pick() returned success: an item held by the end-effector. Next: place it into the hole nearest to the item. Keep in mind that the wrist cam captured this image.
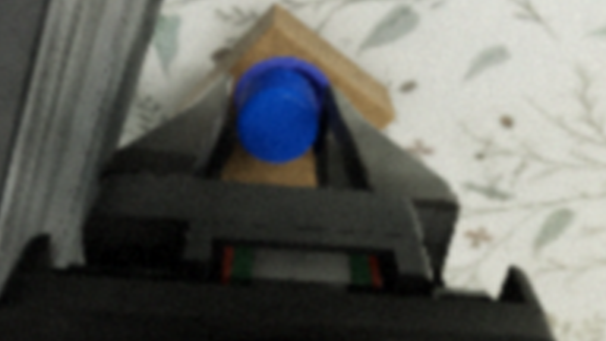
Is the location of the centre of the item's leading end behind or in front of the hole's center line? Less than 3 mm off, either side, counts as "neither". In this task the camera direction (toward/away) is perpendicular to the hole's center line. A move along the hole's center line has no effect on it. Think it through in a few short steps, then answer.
Leading end at (277, 103), hole at (283, 100)
Gap along the axis ≈ 2.7 mm
Pushed straight in, it lands at (277, 99)
Its miss has a component of 1.0 px toward the viewer
Scale that way ≈ 2.14 px/mm
Offset = 1.0 / 2.14 = 0.5 mm
Answer: neither
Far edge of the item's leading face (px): (276, 138)
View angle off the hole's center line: 36°
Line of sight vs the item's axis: 30°
